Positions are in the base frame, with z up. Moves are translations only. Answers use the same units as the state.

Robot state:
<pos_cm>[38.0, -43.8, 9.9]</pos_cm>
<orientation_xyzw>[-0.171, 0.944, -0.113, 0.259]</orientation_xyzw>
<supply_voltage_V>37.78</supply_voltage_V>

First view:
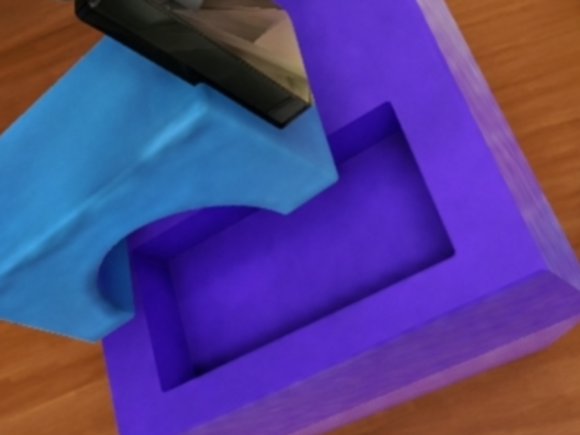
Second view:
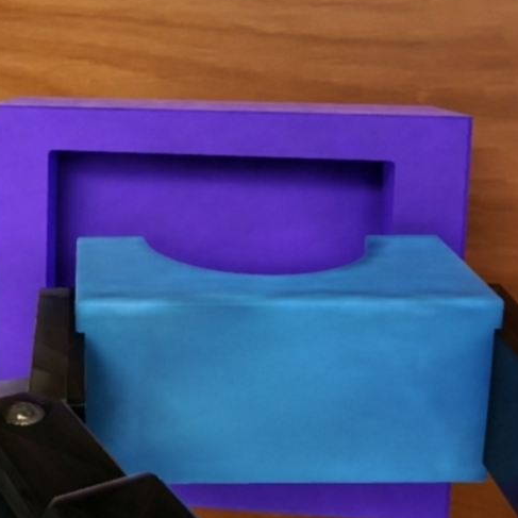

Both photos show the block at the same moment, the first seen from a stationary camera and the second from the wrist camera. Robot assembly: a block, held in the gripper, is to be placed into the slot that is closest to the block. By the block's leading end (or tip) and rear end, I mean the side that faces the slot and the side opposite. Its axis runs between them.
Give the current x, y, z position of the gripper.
[38.0, -43.8, 9.9]
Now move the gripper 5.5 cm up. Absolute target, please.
[38.0, -43.8, 15.4]
